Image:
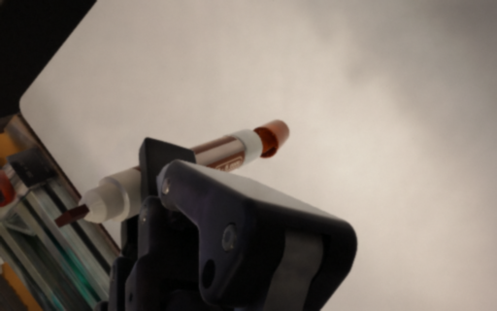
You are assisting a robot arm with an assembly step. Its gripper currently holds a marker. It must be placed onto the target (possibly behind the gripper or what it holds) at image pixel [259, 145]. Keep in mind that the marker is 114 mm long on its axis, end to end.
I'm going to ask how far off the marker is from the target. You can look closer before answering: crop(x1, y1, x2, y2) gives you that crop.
crop(200, 90, 300, 190)
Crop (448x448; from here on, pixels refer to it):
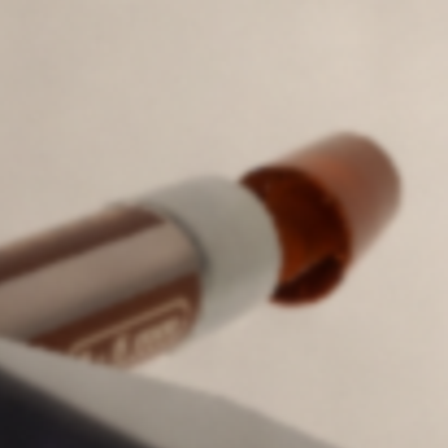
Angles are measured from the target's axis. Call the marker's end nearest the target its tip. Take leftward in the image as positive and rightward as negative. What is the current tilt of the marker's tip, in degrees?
-7°
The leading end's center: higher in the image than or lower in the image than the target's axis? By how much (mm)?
3.0 mm higher
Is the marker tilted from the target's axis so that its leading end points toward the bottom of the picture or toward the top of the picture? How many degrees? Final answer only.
4 degrees down
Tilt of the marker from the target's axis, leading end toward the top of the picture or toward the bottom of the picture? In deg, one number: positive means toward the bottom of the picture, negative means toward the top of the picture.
4
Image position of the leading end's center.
(215, 249)
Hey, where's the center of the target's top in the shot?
(266, 250)
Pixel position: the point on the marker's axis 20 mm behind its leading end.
(118, 288)
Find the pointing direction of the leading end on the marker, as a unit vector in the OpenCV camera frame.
[0.52, -0.23, 0.82]
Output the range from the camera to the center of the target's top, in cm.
24.9 cm
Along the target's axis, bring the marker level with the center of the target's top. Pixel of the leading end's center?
(250, 224)
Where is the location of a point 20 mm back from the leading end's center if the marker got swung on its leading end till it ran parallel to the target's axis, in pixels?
(139, 305)
